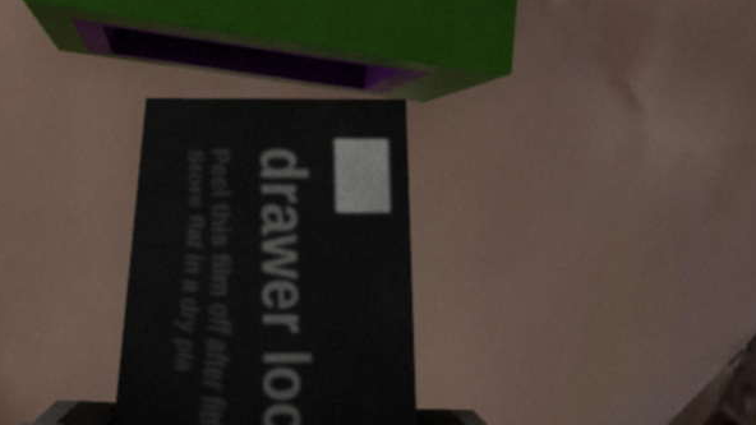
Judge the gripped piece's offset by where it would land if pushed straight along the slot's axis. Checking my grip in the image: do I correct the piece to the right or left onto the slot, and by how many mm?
Left, 6.6 mm
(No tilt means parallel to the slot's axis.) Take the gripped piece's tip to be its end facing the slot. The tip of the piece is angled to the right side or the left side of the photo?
It is angled to the left side.
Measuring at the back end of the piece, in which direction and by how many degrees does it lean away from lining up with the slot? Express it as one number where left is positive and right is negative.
-5°
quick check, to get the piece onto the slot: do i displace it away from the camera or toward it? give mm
toward the camera, 3.5 mm
